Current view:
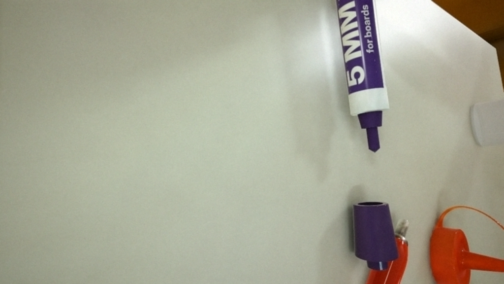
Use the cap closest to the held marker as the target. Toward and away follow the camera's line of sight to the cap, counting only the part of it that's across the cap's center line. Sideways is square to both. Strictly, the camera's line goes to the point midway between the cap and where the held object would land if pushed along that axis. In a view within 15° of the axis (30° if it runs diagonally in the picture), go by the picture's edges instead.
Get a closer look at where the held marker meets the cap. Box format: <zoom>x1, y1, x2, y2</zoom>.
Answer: <zoom>300, 90, 450, 240</zoom>
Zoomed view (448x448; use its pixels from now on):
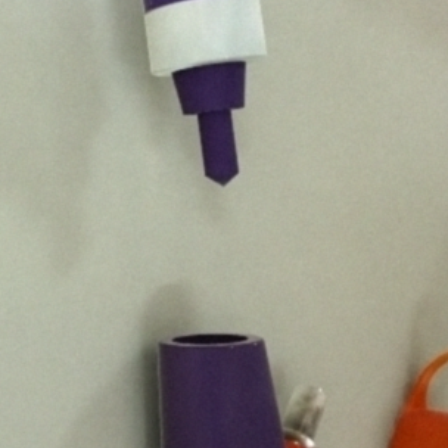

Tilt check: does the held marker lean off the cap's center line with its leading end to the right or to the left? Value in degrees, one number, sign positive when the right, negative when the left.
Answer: 0

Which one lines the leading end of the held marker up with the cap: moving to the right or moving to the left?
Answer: left

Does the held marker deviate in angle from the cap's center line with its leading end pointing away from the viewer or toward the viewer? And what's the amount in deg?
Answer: away, 4 deg

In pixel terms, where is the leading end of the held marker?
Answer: (223, 186)

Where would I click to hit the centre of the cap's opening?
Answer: (209, 339)

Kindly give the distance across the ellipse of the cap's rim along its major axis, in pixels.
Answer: 76 px

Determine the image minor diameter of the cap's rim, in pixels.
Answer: 10 px

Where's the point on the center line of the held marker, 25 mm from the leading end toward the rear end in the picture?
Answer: (203, 30)

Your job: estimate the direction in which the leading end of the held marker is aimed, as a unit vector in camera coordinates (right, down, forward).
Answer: [0.11, 0.99, -0.04]

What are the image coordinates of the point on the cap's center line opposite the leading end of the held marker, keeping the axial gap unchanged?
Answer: (191, 189)

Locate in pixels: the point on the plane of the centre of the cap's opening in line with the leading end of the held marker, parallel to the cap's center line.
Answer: (242, 339)
